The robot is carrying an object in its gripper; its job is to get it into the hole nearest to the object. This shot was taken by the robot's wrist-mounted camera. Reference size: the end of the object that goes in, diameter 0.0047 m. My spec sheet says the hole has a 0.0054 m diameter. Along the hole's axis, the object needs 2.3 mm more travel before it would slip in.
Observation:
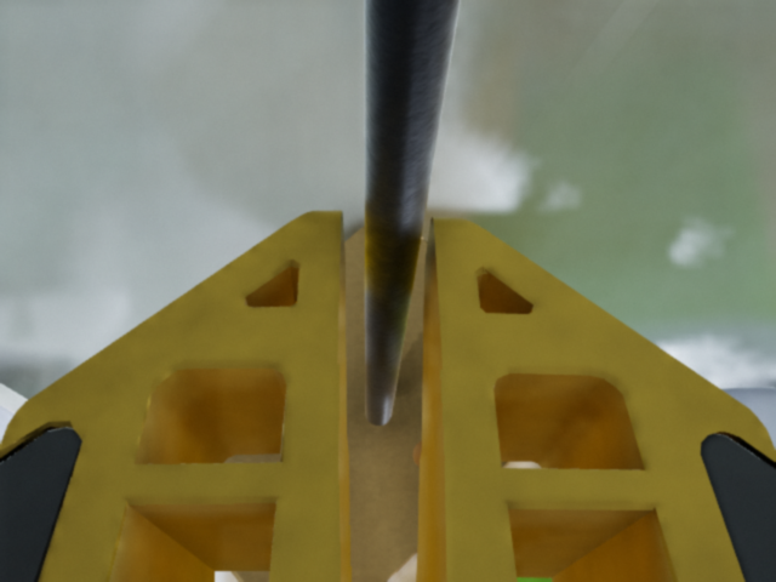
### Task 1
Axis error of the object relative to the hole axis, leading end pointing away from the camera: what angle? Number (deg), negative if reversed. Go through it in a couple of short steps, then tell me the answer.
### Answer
Leading end at (378, 414)
50 mm back along its center line: (388, 290)
If it were straight, that would be at (322, 279)
The difference has a component of 29.6 px nearer to the camera
At about 7.82 px/mm, that's 29.6 / 7.82 = 3.8 mm
Its tail end leans asin(3.8 / 50) = 4° that way, so its leading end points further from the camera
Answer: 4
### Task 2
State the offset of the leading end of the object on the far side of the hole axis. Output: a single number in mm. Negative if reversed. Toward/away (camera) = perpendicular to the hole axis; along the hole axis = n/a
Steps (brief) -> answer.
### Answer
Leading end at (378, 414), hole at (429, 454)
Gap along the axis ≈ 2.3 mm
Pushed straight in, it lands at (380, 418)
Its miss has a component of 50.3 px further from the camera
Scale that way ≈ 5.87 px/mm
Offset = 50.3 / 5.87 = 8.6 mm
Answer: 8.6
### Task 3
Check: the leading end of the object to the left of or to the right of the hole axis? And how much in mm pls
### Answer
Left, 5.7 mm
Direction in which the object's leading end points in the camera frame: [-0.03, 0.41, 0.91]
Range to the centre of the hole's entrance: 14.7 cm
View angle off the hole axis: 16 deg
